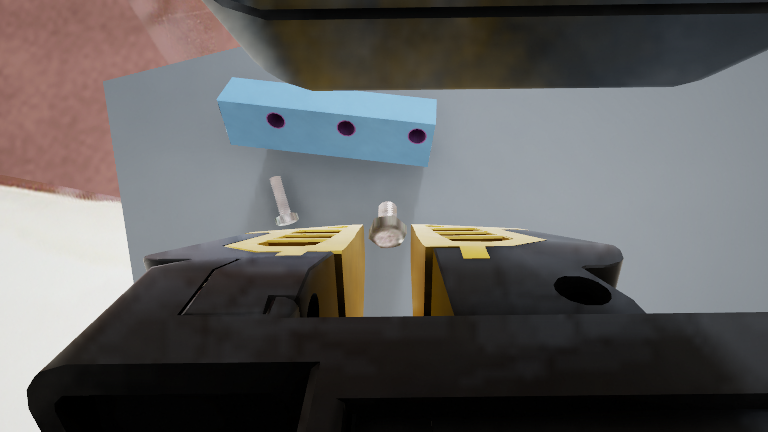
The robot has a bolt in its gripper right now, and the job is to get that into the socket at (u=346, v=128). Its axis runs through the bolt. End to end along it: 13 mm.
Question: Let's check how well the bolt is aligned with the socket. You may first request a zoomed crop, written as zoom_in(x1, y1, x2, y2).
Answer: zoom_in(310, 60, 520, 270)
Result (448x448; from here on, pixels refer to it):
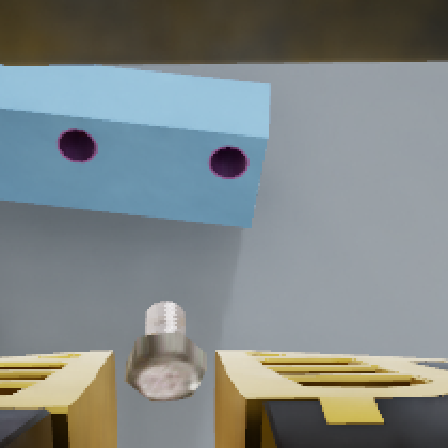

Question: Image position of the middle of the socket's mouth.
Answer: (77, 146)

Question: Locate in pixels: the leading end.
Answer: (165, 316)

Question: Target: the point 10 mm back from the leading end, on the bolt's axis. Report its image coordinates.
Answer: (165, 363)

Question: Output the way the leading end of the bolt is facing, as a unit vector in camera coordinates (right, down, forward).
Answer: [0.01, -0.70, 0.72]

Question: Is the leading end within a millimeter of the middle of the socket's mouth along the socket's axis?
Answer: no

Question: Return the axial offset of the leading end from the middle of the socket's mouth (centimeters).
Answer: 3.9 cm

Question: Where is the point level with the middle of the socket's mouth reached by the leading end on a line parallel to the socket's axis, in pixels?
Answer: (186, 158)

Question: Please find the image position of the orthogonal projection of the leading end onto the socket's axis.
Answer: (33, 300)

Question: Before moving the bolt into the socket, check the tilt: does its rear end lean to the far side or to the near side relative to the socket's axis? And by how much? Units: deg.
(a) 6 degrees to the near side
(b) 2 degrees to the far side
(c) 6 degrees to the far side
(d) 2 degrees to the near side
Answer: a

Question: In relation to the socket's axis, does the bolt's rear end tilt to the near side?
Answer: yes

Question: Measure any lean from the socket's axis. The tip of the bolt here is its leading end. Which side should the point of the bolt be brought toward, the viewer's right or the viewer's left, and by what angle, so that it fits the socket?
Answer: The viewer's right, 5°

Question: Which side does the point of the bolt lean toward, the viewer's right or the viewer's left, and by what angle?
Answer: The viewer's left, 5°
